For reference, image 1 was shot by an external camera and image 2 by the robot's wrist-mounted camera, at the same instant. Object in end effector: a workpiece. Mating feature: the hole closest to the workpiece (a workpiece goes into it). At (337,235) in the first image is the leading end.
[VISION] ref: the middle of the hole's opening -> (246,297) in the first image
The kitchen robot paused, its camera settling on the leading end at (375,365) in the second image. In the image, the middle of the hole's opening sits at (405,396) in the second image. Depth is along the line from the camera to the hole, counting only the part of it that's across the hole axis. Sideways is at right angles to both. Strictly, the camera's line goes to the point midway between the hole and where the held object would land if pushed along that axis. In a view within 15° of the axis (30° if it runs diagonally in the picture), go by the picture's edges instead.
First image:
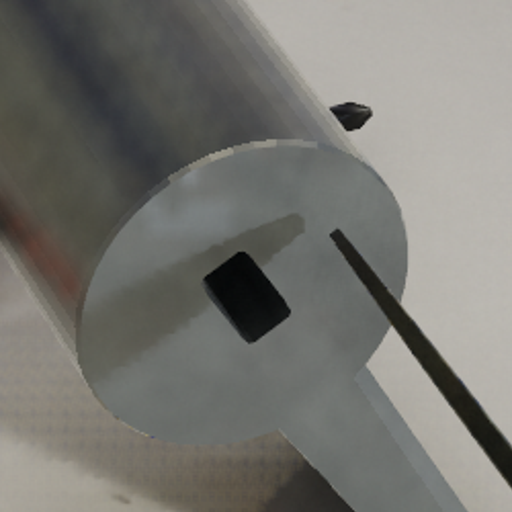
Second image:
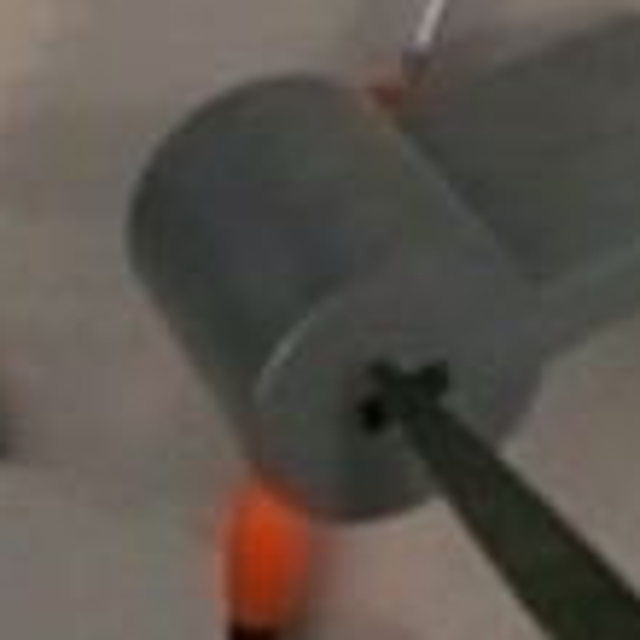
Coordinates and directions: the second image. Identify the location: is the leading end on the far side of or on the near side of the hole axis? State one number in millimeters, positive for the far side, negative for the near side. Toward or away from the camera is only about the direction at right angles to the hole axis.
-10

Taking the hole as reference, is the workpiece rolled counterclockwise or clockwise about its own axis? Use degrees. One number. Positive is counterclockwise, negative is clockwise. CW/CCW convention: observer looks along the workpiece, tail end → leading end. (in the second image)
0

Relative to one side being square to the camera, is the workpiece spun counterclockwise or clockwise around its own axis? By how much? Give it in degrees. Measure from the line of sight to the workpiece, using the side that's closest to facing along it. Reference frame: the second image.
Can't tell exactly from this view: somewhere between 37 deg clockwise and 7 deg clockwise. I'd look again from closer, or from another side.

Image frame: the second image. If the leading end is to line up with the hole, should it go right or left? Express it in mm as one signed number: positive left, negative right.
0

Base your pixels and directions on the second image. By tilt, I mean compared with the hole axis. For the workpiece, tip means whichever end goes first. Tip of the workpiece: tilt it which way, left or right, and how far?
3° to the right
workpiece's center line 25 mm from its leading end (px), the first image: (466,407)
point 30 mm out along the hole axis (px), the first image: (386,498)
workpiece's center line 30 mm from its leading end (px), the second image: (563,585)
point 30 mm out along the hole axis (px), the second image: (569,614)
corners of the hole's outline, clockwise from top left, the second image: (354,402), (445,355), (453,391), (366,438)
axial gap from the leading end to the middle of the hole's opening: 4 mm
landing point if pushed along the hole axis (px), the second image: (356,339)
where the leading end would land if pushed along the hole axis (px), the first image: (318,210)
